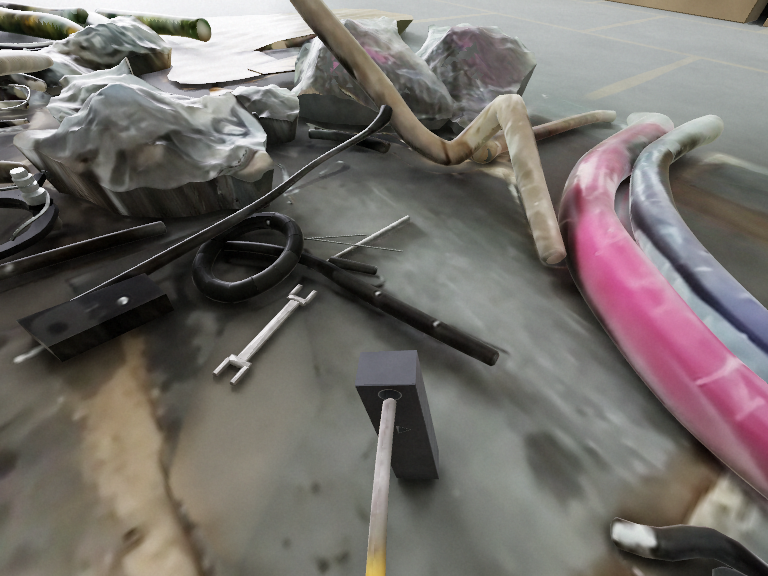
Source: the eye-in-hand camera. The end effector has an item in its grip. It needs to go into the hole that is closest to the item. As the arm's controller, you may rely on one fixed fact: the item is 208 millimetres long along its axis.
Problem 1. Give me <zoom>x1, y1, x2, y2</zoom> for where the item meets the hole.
<zoom>330, 330, 450, 450</zoom>
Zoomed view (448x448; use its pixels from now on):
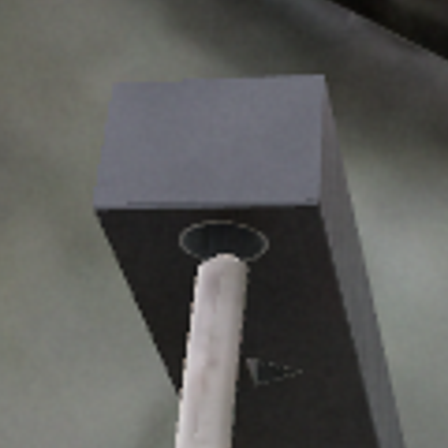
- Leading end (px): [224, 261]
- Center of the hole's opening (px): [223, 242]
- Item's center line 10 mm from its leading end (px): [214, 359]
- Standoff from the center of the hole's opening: 7.5 mm
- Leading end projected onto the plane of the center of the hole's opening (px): [230, 195]
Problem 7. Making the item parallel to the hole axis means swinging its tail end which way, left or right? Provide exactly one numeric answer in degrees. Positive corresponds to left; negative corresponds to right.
0
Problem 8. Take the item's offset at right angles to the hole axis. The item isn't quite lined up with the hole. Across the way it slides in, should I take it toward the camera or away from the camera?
away
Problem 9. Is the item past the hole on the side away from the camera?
No
